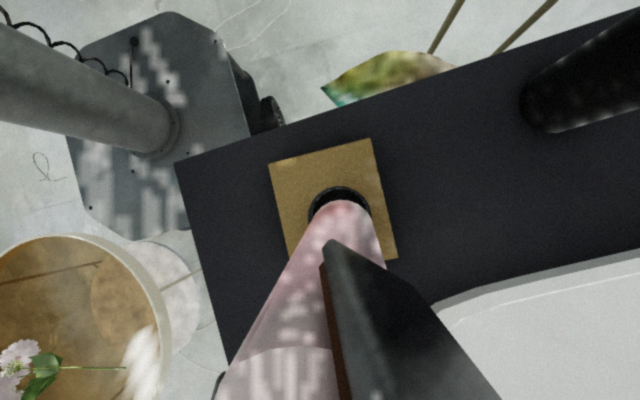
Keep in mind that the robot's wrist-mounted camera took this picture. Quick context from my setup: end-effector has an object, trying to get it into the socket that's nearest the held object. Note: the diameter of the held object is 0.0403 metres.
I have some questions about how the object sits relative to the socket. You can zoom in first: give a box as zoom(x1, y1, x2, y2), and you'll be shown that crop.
zoom(190, 60, 530, 400)
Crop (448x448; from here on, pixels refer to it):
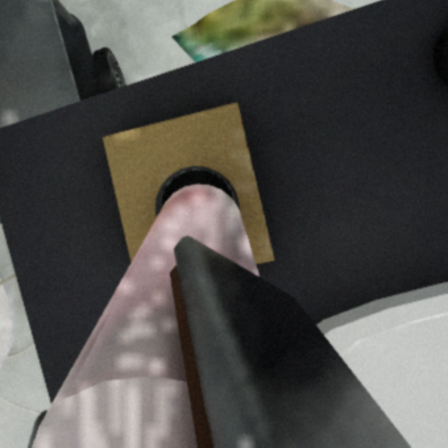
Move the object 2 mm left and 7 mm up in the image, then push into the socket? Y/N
No. Swing the object's rear end 11° up in the image, pivoting on its leading end. Then make that move, and slide it straight in.
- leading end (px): (200, 224)
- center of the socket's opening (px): (196, 208)
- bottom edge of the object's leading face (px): (200, 261)
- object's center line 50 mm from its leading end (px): (194, 273)
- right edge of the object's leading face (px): (241, 224)
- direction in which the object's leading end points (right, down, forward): [0.13, -0.20, 0.97]
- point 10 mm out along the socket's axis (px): (195, 209)
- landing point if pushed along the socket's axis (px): (200, 221)
